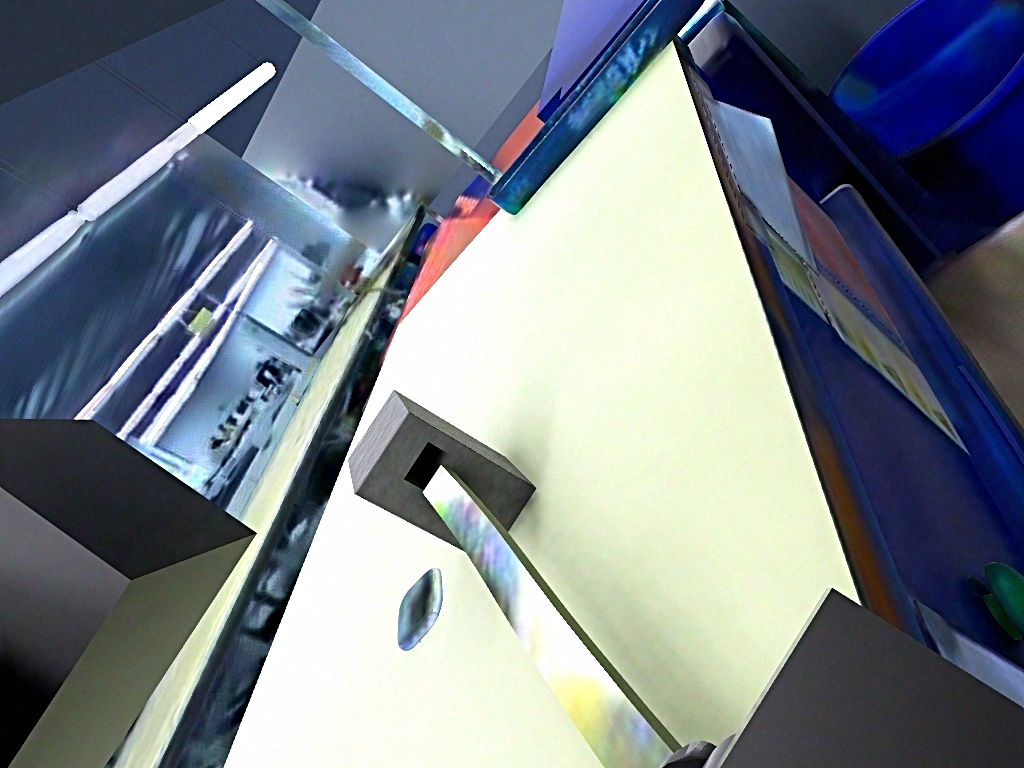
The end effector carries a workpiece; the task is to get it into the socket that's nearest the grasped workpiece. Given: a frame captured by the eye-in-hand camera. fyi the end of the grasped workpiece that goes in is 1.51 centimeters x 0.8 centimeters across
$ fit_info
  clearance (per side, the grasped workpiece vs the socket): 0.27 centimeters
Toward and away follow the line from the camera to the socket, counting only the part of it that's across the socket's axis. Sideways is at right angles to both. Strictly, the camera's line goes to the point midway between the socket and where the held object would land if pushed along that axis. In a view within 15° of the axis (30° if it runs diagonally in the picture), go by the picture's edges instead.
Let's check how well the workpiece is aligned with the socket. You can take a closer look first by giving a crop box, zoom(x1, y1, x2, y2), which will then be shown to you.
zoom(380, 410, 500, 530)
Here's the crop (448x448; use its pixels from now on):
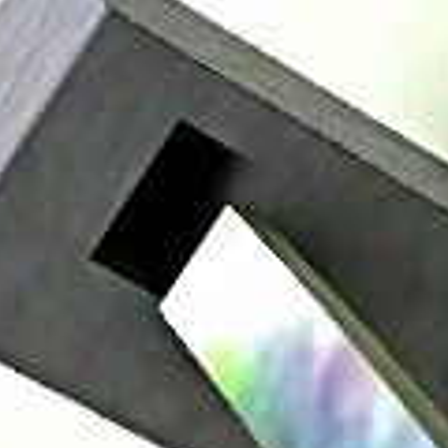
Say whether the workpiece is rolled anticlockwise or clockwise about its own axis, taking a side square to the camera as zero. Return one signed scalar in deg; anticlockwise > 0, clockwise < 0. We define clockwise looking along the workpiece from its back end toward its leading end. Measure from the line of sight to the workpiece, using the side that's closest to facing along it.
18
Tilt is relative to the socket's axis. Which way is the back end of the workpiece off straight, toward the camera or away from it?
Away from the camera, by 6°.
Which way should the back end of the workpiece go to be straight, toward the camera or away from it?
Toward the camera, by 6°.
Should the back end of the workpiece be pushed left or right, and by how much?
Left, 5°
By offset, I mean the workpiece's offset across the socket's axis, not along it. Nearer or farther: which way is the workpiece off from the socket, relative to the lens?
Farther
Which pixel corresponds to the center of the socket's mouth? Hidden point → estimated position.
[179, 214]
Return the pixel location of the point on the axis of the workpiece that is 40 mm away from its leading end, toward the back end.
[334, 410]
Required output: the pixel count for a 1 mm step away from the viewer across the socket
7.5
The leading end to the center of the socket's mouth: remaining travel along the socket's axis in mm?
7 mm
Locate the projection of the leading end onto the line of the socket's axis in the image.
[189, 232]
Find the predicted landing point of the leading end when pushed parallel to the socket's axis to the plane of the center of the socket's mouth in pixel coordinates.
[207, 250]
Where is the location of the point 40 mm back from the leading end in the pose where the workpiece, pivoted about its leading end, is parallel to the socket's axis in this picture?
[291, 394]
